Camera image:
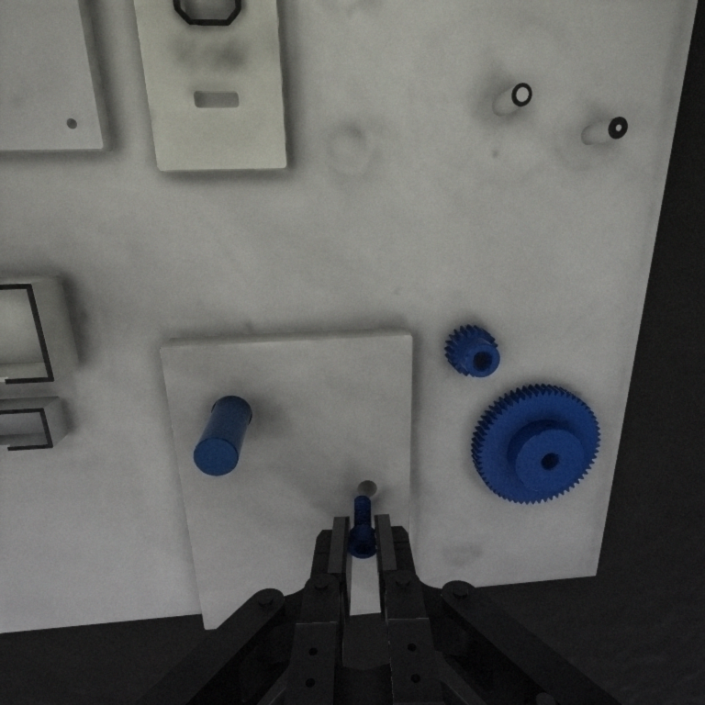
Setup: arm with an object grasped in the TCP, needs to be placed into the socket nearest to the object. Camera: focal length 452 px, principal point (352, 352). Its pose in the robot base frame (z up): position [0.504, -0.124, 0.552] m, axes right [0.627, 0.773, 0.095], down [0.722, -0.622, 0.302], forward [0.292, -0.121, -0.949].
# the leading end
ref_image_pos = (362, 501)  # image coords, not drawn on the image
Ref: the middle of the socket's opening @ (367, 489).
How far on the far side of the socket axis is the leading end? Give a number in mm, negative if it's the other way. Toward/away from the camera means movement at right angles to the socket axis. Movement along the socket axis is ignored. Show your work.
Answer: Leading end at (362, 501), socket at (367, 489)
Gap along the axis ≈ 1.3 mm
Pushed straight in, it lands at (362, 499)
Its miss has a component of 9.0 px to the far side
Scale that way ≈ 1.82 px/mm
Offset = 9.0 / 1.82 = 4.9 mm
=> 4.9
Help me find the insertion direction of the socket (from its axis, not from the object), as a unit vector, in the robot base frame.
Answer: [0.00, 0.00, -1.00]
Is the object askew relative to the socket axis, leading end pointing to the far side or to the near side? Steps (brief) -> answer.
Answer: If it were straight, the object would be seen about 36° from end-on
It's seen about 46° from end-on
Its rear end leans 46 - 36 = 10° to the far side, so its leading end points to the near side
=> near side
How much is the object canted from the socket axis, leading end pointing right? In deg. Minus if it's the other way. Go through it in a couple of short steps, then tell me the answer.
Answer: Leading end at (362, 501)
20 mm back along its center line: (362, 536)
If it were straight, that would be at (367, 529)
The difference has a component of 6.5 px left
At about 2.35 px/mm, that's 6.5 / 2.35 = 2.8 mm
Its rear end leans asin(2.8 / 20) = 8° that way, so its leading end points right
=> 8
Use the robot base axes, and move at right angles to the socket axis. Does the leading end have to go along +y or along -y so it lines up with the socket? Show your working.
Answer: Move right ≈ 3.2 mm, along [0.48, 0.88, 0.00]
Move to the far side ≈ -4.9 mm, along [0.88, -0.48, 0.00]
y: 3.2 × 0.88 + -4.9 × -0.48 = 5.2 mm
=> +y
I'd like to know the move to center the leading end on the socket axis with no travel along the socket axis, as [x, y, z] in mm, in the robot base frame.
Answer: [-2.8, 5.2, 0.0]
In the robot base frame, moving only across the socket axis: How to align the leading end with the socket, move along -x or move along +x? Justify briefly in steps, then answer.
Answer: Move right ≈ 3.2 mm, along [0.48, 0.88, 0.00]
Move to the far side ≈ -4.9 mm, along [0.88, -0.48, 0.00]
x: 3.2 × 0.48 + -4.9 × 0.88 = -2.8 mm
=> -x
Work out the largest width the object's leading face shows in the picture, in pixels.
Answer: 17
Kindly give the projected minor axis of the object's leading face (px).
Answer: 12
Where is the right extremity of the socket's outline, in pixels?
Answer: (376, 487)
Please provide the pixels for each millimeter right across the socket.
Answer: 2.1
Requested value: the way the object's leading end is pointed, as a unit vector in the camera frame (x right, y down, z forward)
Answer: [0.02, -0.47, 0.88]
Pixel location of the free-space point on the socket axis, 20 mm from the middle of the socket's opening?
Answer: (373, 516)
